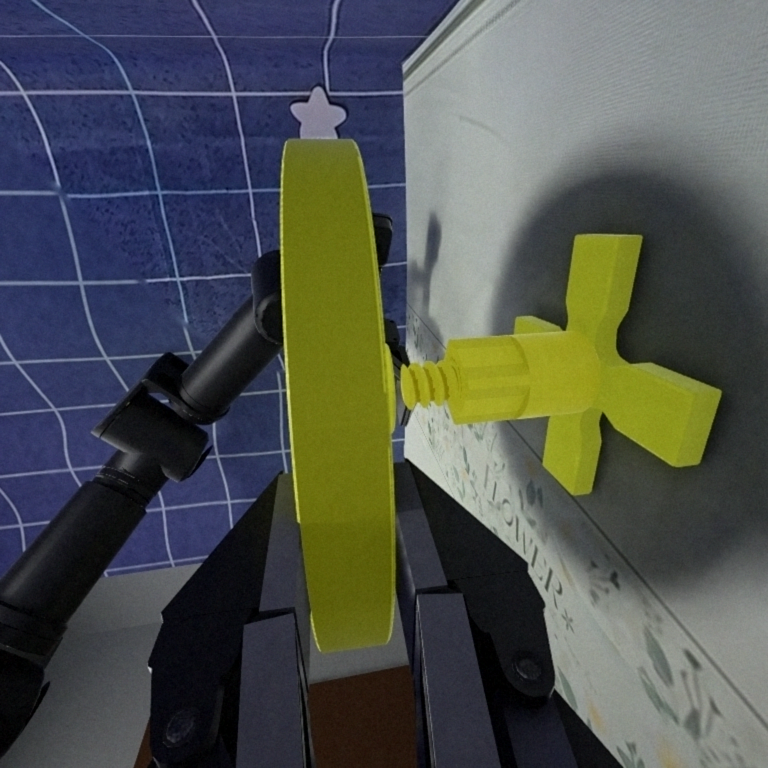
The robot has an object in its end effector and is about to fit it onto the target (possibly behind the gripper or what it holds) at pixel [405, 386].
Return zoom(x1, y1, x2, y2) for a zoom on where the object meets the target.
zoom(260, 290, 430, 460)
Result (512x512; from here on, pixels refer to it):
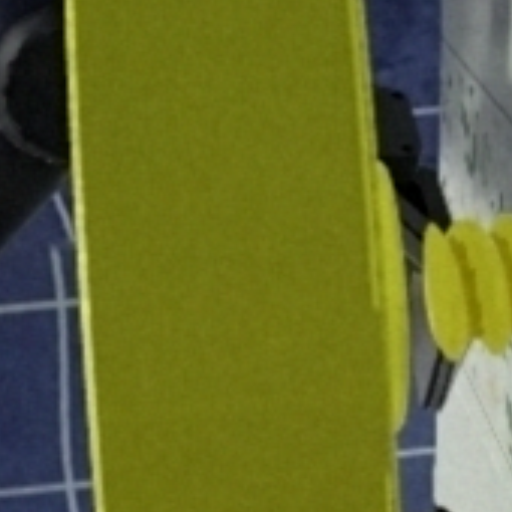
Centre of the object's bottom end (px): [387, 296]
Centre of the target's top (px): [437, 290]
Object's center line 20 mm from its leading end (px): [254, 305]
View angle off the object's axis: 82°
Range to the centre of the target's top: 18.6 cm

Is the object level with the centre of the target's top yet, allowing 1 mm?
No
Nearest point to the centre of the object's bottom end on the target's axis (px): [384, 295]
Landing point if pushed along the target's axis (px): [441, 291]

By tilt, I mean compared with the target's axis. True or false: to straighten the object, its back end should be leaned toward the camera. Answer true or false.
true

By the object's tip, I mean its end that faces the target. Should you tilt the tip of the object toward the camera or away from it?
away

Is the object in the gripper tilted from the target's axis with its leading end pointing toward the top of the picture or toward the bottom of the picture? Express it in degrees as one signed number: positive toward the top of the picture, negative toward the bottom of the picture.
-1

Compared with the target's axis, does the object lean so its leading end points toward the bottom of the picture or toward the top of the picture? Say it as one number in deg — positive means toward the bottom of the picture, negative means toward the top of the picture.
+1

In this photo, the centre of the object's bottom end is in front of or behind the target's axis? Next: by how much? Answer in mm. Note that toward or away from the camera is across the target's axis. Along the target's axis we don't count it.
Hard to tell from this view: probably between 11.0 mm in front and 1.0 mm in front. I'd look again from closer, or from another side.
